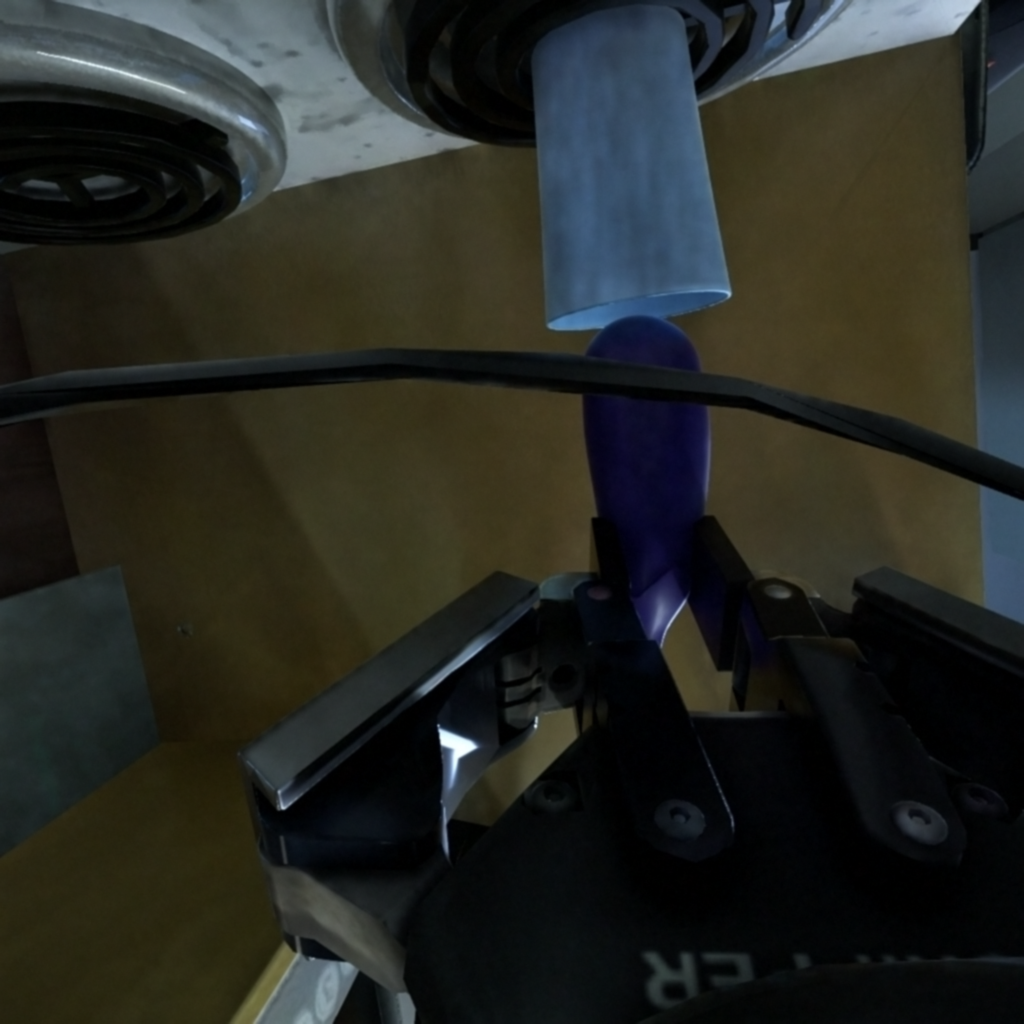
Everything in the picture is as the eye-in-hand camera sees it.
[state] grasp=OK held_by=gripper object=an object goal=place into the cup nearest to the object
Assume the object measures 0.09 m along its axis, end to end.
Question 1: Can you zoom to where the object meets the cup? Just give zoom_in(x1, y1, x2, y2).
zoom_in(380, 150, 950, 720)
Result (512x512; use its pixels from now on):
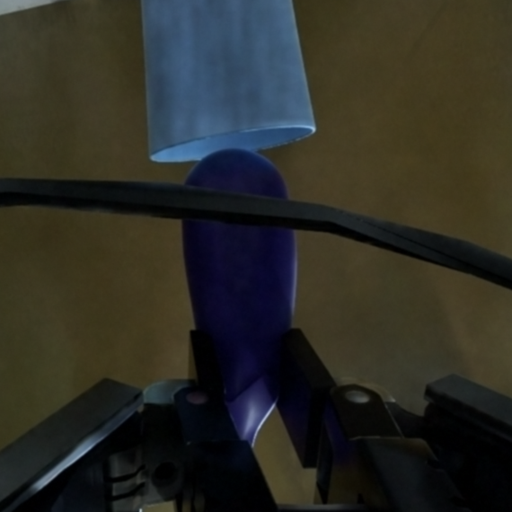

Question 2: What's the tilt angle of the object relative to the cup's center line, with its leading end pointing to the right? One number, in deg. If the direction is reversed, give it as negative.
+2

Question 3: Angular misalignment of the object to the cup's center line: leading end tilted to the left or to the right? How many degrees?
right, 2°

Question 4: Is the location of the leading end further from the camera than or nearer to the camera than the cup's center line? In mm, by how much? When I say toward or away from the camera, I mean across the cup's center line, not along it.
Can't tell exactly from this view: probably between 13.0 mm nearer and 2.0 mm nearer. A closer look or another angle would help.

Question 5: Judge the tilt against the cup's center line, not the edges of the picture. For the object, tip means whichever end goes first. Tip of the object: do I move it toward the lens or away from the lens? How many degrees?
Toward the lens, 12°

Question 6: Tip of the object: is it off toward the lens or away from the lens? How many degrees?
Away from the lens, 12°
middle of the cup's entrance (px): [230, 145]
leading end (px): [228, 150]
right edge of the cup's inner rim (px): [312, 131]
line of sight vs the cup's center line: 83°
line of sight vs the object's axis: 71°
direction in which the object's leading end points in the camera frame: [-0.07, -1.00, 0.06]
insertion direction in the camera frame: [-0.14, -0.98, -0.13]
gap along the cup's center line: 2.0 mm
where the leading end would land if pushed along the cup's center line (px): [227, 143]
